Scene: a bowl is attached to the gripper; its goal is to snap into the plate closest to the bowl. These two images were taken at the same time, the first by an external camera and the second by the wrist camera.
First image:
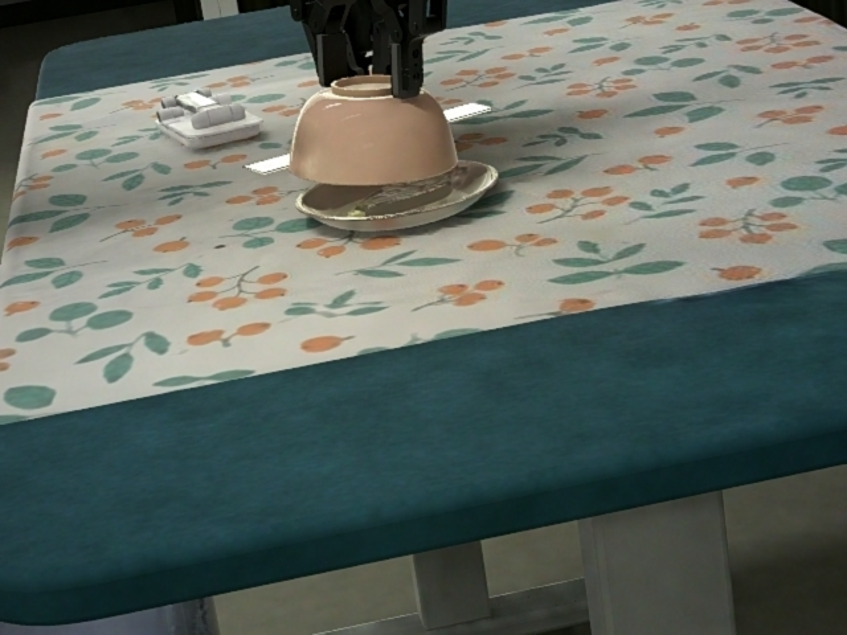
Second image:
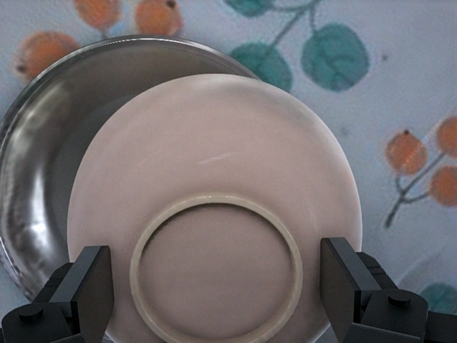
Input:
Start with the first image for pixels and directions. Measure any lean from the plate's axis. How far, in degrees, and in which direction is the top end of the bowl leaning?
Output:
6° to the right
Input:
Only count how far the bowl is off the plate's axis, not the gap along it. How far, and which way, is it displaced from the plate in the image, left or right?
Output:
13.9 mm left
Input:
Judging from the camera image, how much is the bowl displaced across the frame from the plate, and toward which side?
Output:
13.9 mm toward the left
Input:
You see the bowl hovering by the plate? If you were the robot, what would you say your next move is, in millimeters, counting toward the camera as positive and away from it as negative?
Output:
+24.2 mm
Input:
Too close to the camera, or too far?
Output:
Too far.
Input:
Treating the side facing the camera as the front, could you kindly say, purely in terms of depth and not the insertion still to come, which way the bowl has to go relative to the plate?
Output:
Toward the front
